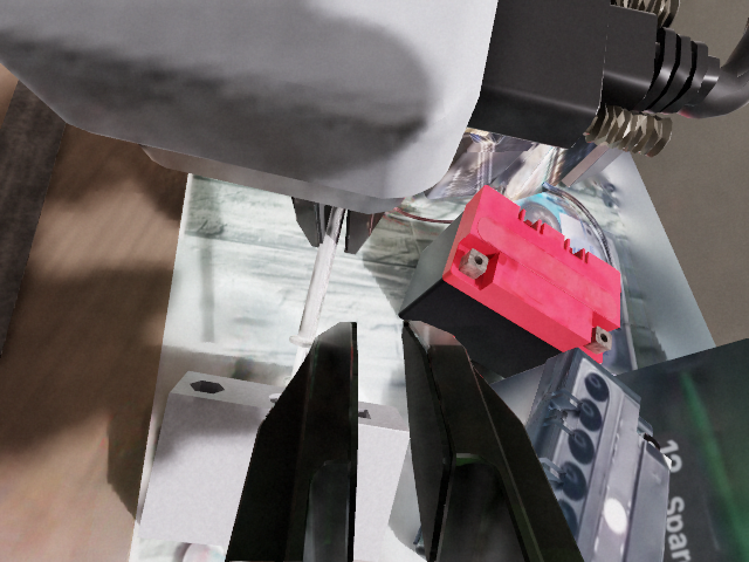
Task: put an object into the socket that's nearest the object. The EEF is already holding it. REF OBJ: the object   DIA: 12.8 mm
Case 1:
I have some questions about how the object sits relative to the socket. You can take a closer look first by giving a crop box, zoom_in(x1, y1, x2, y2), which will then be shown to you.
zoom_in(190, 250, 400, 460)
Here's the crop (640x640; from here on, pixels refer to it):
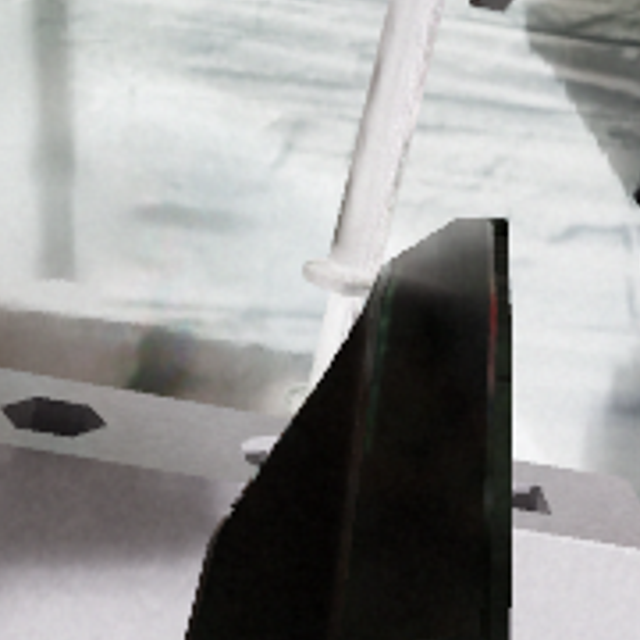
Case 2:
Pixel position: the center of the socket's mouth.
(291, 456)
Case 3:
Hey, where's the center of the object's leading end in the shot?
(319, 408)
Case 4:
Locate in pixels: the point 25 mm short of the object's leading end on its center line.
(363, 226)
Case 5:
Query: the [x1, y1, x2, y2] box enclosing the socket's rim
[239, 436, 341, 478]
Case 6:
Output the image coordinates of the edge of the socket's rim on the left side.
(239, 446)
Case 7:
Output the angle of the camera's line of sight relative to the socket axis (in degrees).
69
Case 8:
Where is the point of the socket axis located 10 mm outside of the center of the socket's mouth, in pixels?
(308, 386)
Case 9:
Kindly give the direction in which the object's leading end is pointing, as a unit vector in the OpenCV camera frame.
[-0.24, 0.97, 0.07]
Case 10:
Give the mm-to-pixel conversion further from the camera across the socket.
2.8
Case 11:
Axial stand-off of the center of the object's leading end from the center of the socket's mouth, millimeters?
8 mm
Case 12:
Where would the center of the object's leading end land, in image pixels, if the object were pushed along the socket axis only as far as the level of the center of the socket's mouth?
(305, 469)
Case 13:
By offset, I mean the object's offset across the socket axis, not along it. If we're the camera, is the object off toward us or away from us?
toward us
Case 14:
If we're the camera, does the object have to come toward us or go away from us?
away from us
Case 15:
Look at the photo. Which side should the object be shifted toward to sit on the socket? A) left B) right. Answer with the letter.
A
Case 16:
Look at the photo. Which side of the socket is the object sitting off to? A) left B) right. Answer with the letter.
B
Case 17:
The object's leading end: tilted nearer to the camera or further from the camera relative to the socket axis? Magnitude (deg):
1° further
